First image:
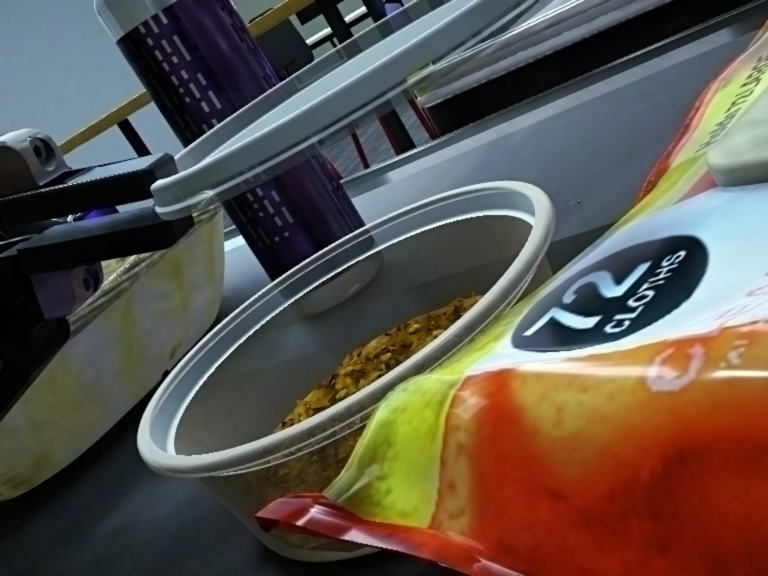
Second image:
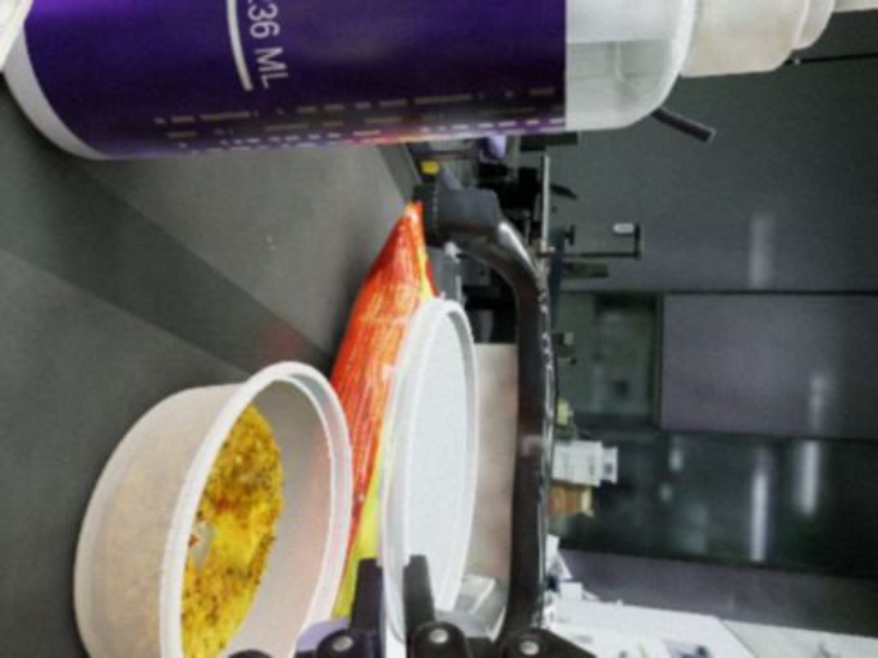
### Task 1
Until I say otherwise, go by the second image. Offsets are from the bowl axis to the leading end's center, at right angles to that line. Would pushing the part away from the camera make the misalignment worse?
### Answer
Yes

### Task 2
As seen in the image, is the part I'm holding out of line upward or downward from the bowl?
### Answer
upward

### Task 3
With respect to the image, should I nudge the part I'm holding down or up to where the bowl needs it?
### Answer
down

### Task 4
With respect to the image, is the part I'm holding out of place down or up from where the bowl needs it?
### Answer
up
